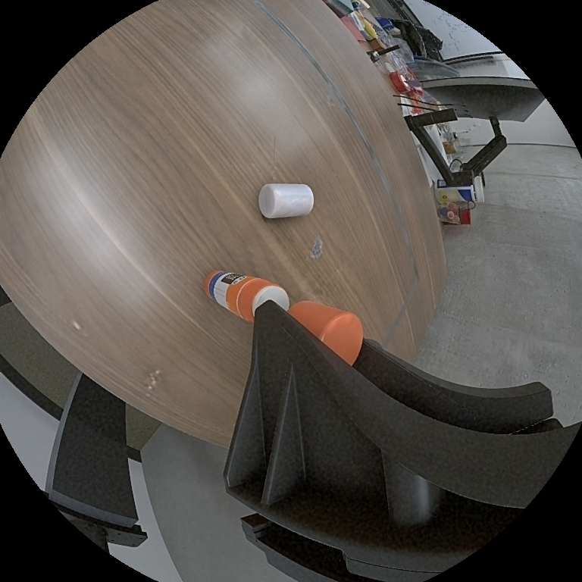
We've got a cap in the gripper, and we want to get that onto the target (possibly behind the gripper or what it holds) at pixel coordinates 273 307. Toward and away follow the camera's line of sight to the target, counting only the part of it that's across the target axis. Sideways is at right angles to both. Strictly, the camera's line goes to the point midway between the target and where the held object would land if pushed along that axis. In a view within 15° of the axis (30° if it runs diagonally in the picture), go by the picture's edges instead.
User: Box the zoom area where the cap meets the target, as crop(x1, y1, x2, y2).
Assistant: crop(220, 250, 350, 380)
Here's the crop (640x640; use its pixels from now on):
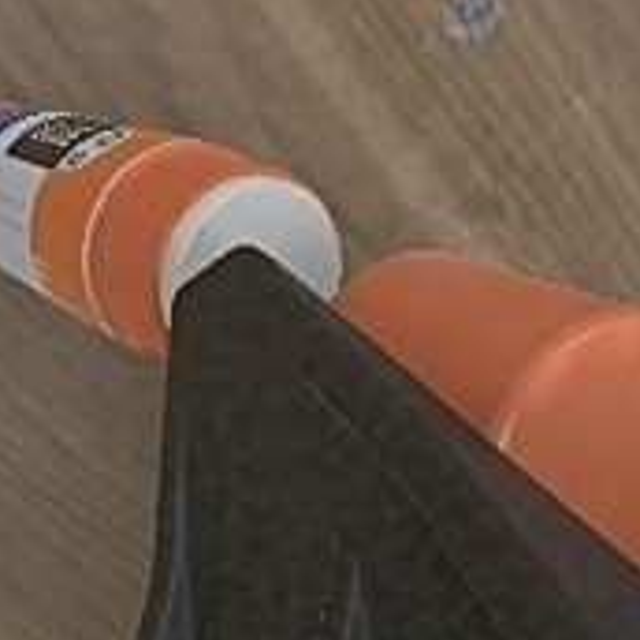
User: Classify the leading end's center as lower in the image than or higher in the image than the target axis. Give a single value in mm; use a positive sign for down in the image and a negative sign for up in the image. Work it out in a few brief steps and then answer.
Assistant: Leading end at (405, 397), target at (262, 281)
Gap along the axis ≈ 26.1 mm
Pushed straight on, it lands at (254, 329)
Its miss has a component of 47.5 px down in the image
Scale that way ≈ 9.14 px/mm
Offset = 47.5 / 9.14 = 5.2 mm
So: +5.2
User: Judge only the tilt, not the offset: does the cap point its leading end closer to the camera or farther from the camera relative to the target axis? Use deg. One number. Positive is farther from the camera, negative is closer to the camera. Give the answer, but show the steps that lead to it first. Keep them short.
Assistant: If it were straight, the cap would be seen about 44° from end-on
It's seen about 44° from end-on
Its rear end leans 44 - 44 = 0°
So: 0
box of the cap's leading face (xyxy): [280, 249, 511, 534]
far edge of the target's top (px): (337, 313)
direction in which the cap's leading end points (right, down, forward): [-0.59, -0.15, 0.79]
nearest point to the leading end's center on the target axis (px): (416, 339)
